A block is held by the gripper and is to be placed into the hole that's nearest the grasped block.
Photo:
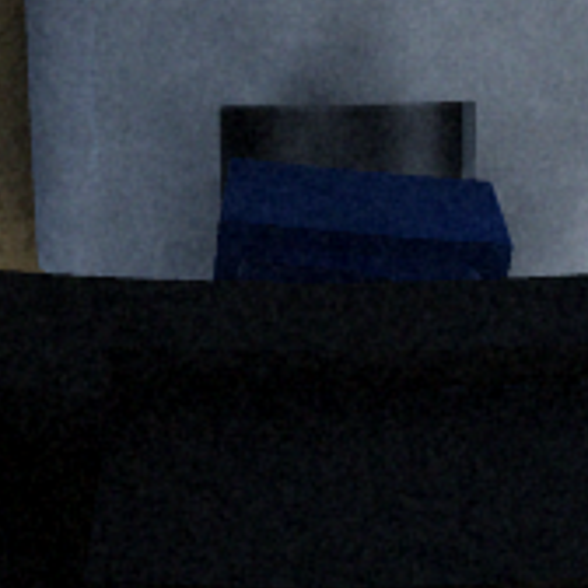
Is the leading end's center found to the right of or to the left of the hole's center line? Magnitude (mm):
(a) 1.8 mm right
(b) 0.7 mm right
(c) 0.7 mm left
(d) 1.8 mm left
d
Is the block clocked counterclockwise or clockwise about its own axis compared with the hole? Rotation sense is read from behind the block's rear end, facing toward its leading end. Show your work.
Across its leading end, its midline runs from (218, 271) to (474, 294)
Matched to the hole, that would run from (217, 283) to (476, 281)
So it's rolled about 7° clockwise
So: clockwise
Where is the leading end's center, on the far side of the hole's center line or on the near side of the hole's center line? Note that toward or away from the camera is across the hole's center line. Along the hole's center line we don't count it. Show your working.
Leading end at (347, 284), hole at (348, 225)
Gap along the axis ≈ 7.5 mm
Pushed straight in, it lands at (342, 265)
Its miss has a component of 37.5 px to the far side
Scale that way ≈ 7.09 px/mm
Offset = 37.5 / 7.09 = 5.3 mm
So: far side
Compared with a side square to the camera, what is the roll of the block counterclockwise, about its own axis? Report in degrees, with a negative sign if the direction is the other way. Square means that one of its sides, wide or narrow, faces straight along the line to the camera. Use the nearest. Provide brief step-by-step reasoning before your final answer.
Across its leading end, its midline runs from (218, 271) to (474, 294)
Square to the camera, that would run from (217, 288) to (476, 277)
So it's rolled about 9° clockwise
So: -9
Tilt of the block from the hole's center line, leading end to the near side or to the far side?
near side
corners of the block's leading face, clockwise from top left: (230, 155), (493, 180), (456, 399), (207, 377)
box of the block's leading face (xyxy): [207, 155, 493, 399]
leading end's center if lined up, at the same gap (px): (352, 243)
